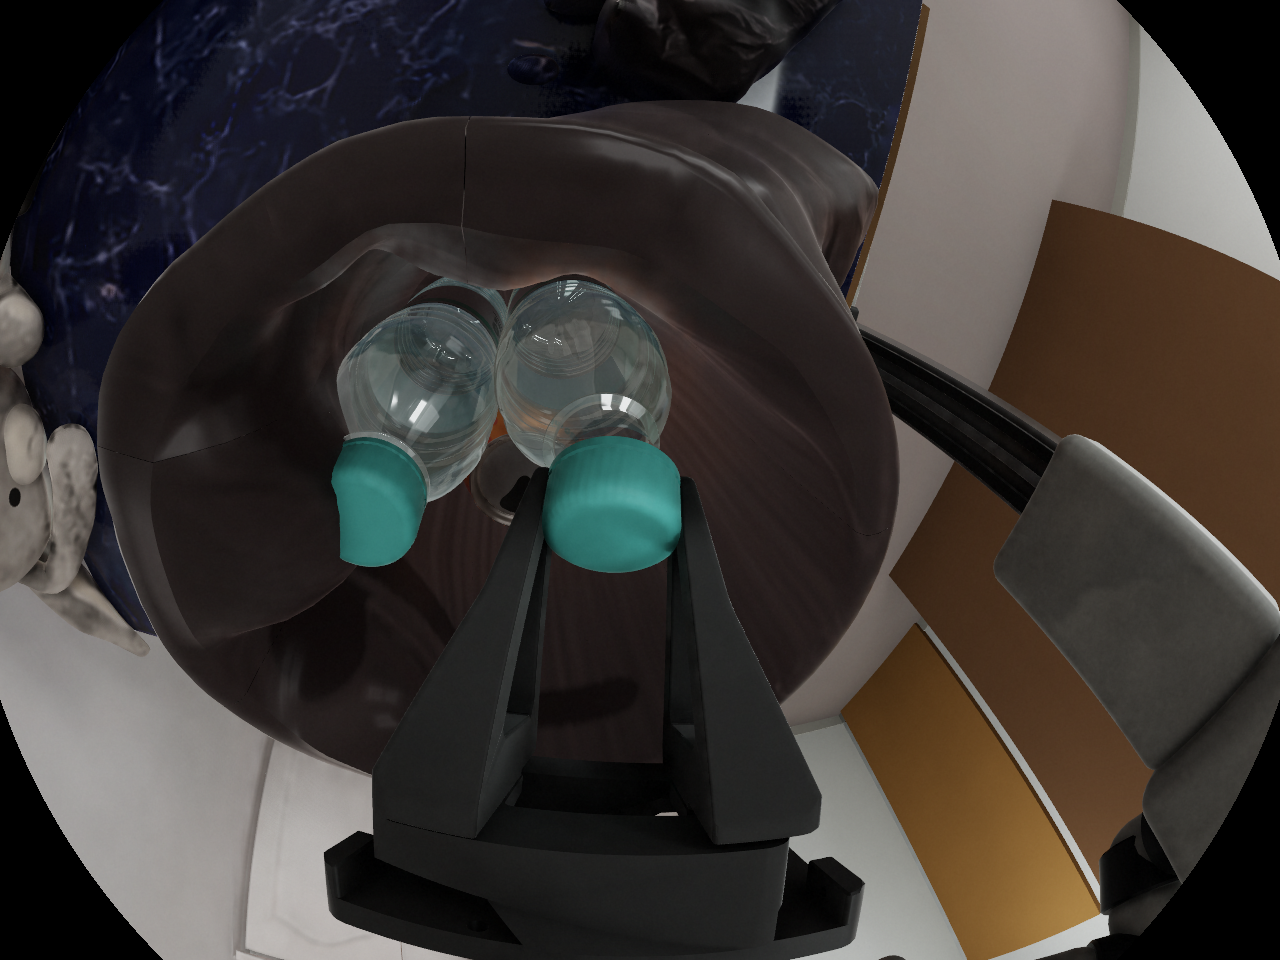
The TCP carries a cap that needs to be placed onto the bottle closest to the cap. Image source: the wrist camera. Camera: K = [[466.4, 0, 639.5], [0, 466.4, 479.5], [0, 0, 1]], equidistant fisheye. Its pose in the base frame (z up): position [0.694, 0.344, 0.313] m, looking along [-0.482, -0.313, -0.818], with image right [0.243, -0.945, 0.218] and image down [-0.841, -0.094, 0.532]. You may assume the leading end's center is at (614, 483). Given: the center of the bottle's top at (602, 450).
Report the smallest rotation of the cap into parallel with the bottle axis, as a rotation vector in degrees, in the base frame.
[8, 19, 0]
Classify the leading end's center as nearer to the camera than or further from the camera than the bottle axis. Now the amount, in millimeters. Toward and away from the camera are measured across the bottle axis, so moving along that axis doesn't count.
0.3 mm nearer
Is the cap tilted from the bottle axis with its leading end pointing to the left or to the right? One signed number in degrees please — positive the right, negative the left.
16
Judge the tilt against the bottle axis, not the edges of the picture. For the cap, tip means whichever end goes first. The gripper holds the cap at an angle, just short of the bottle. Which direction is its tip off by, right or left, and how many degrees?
Right, 16 degrees
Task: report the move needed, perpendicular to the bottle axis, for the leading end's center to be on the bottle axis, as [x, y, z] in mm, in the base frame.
[-0.4, 0.1, 0.0]
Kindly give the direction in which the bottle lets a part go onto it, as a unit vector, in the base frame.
[0.00, 0.00, -1.00]
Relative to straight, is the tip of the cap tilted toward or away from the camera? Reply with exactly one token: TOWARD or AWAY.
TOWARD
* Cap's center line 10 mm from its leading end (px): (612, 517)
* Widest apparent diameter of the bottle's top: 119 px
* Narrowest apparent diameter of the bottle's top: 103 px
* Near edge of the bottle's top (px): (585, 397)
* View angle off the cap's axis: 50°
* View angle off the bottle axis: 30°
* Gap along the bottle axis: 17.1 mm
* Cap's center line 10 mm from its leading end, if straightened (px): (621, 507)
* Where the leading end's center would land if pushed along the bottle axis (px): (603, 448)
